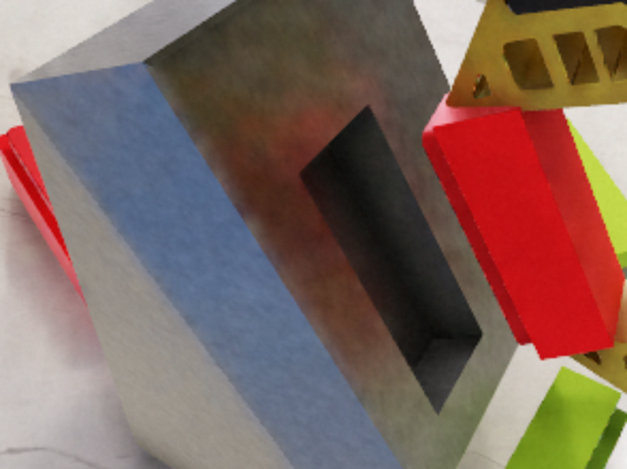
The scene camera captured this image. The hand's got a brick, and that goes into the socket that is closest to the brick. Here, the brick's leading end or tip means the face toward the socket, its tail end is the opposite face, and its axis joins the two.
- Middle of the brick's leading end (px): [485, 224]
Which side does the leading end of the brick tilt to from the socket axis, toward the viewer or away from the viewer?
Toward
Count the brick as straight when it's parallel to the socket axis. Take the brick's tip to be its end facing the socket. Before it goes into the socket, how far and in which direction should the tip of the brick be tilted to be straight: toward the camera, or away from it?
7° away from the camera
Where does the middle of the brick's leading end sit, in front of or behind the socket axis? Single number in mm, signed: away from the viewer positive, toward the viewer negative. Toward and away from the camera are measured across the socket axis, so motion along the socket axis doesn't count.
18.3
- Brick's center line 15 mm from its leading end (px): [543, 213]
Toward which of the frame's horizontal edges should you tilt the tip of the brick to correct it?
Toward the top edge
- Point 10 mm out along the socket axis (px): [443, 261]
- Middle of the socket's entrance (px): [404, 266]
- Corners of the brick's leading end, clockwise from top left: [447, 89], [537, 292], [520, 351], [418, 138]
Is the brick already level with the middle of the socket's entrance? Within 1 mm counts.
No
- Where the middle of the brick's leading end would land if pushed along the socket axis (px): [440, 230]
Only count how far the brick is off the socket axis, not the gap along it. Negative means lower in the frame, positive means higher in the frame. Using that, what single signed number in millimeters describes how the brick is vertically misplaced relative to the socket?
+7.3 mm
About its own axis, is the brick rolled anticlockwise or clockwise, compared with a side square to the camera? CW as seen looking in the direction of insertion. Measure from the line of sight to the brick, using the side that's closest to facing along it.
Anticlockwise
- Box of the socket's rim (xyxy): [298, 103, 483, 415]
